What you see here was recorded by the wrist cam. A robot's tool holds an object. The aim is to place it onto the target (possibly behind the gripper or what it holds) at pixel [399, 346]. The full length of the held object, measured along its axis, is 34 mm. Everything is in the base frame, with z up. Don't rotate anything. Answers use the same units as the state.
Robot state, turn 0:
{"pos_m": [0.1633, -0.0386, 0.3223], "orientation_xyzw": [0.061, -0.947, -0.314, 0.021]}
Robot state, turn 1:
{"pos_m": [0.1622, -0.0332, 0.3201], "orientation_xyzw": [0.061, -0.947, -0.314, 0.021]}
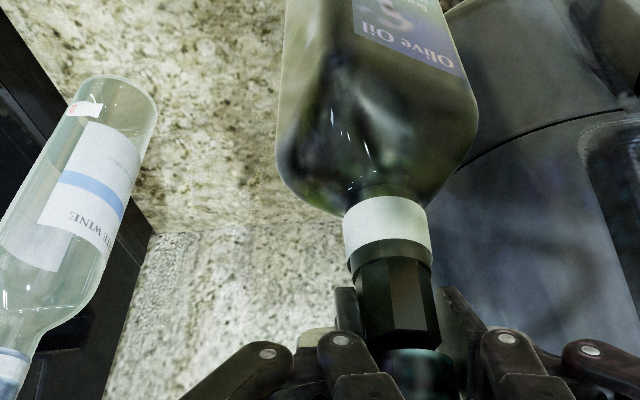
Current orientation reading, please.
[0.061, -0.947, -0.314, 0.021]
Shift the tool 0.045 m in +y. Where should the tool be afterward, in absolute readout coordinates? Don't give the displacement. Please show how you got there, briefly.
Now at [0.1622, -0.0332, 0.3201]
Move by [0.0000, 0.0450, 0.0000]
x: 0.1622 + 0.0000 = 0.1622
y: -0.0332 + 0.0450 = 0.0118
z: 0.3201 + 0.0000 = 0.3201
Answer: [0.1622, 0.0118, 0.3201]
